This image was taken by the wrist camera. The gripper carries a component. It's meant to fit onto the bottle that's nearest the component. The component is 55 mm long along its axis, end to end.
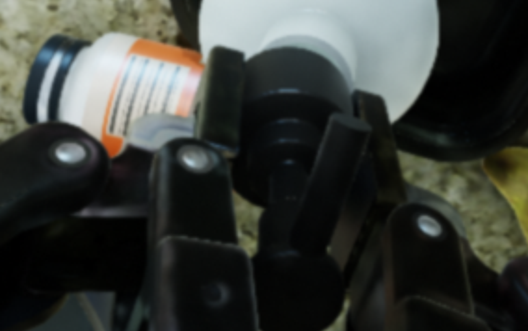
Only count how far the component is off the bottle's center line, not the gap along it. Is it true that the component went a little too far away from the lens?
Yes
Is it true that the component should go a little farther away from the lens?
No
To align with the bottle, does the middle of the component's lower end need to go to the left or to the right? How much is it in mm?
Right, 1.6 mm
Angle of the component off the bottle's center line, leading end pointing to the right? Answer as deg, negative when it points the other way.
-10
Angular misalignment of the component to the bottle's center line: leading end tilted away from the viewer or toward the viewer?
Toward
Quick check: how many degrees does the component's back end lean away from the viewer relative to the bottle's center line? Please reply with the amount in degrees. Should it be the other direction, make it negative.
3
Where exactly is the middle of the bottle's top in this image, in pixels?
(300, 84)
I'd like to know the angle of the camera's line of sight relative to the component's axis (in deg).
31°
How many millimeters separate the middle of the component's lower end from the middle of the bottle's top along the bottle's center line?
9.0 mm
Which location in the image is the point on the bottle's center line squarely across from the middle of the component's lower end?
(295, 101)
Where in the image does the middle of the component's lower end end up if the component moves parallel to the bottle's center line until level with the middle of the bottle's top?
(293, 85)
